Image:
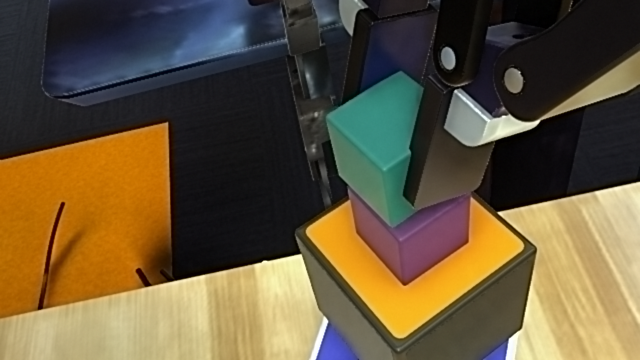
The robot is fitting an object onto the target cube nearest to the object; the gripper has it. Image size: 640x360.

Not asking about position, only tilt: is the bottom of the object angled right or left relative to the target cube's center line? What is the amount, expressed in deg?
Right, 1°
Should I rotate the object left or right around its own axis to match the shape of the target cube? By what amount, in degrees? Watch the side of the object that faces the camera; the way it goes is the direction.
Left, 1°
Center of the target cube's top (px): (407, 188)
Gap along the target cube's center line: 1.3 mm
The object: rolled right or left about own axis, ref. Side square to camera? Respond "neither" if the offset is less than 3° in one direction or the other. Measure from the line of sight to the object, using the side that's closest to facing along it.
Right
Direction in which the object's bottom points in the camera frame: [0.17, 0.61, 0.77]
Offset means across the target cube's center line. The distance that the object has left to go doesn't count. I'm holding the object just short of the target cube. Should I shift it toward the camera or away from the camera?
I should shift it toward the camera.
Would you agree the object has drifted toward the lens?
No
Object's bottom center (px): (399, 177)
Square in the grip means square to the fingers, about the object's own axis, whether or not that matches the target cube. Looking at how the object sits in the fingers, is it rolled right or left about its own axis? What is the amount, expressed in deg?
Right, 6°
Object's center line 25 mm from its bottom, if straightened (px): (394, 116)
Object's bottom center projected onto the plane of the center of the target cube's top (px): (399, 180)
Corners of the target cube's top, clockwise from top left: (345, 184), (415, 140), (473, 192), (399, 242)
